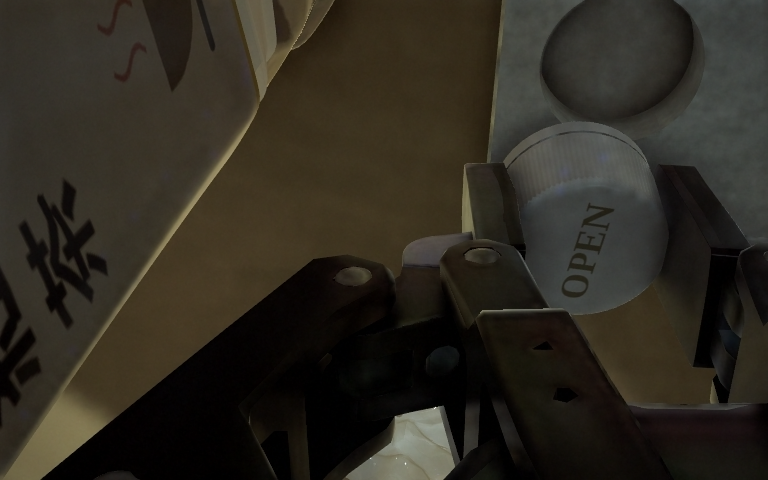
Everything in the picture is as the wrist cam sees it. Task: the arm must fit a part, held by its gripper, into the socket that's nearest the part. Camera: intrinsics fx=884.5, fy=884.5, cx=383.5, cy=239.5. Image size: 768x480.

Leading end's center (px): (570, 192)
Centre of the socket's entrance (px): (620, 68)
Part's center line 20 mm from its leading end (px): (586, 248)
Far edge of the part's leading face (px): (584, 254)
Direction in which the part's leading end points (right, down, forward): [0.04, -0.55, 0.84]
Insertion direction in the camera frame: [0.13, -0.49, 0.86]

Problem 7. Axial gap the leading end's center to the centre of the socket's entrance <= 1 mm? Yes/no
No
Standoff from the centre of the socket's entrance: 13.7 mm
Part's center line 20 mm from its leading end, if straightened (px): (576, 242)
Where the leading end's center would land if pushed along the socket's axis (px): (567, 163)

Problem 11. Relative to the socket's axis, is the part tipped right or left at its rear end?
Right

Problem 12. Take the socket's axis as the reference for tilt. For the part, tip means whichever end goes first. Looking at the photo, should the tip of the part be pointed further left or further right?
It should be pointed further right.

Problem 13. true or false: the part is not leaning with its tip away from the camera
true

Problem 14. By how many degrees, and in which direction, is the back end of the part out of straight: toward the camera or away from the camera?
5°, away from the camera

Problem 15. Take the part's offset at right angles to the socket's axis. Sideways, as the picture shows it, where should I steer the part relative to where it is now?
Further right

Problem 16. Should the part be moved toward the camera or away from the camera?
toward the camera
